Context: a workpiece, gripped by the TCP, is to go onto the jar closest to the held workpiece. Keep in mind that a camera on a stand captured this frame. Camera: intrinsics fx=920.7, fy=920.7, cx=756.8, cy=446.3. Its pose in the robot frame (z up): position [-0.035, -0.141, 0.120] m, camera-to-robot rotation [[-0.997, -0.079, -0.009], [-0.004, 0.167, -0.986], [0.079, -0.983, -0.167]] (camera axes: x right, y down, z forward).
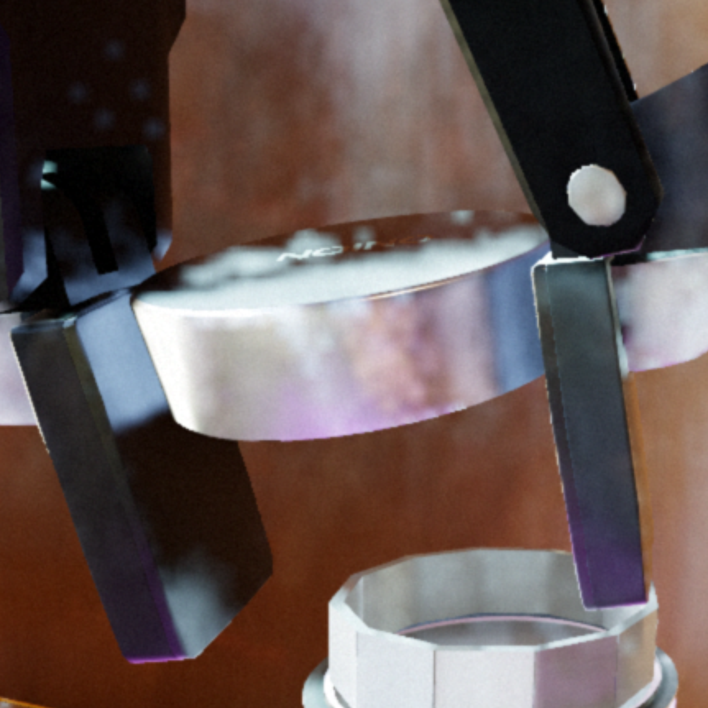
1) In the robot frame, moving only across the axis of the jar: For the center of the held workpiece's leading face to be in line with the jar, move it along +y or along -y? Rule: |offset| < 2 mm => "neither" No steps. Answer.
neither

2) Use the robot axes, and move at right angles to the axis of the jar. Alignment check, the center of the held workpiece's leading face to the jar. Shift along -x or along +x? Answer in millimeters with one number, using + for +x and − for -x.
-13

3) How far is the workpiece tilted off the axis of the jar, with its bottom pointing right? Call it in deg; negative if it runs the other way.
+13

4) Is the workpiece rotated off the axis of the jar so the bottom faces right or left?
right

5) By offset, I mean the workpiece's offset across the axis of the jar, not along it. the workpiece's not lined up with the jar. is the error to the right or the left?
to the left

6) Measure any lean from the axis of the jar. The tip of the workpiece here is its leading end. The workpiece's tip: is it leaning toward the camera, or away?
away

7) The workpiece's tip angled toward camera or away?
away

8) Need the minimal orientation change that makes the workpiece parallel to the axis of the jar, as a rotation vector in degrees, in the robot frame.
[16, -9, 0]

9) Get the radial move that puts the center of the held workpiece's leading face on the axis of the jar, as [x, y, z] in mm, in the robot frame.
[-13.4, -1.4, 0.0]

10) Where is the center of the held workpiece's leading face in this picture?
(388, 360)

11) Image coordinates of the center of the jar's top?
(501, 590)

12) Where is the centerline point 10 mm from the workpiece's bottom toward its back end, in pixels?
(365, 274)

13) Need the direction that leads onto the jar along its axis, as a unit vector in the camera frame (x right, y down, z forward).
[-0.08, 0.98, 0.17]

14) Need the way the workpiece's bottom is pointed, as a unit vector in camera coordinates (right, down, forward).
[0.08, 0.90, 0.42]

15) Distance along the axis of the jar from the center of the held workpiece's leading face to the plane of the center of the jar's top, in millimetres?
27 mm

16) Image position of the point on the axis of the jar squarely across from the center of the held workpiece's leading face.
(509, 369)

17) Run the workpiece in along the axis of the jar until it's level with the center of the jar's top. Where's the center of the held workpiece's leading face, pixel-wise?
(385, 586)
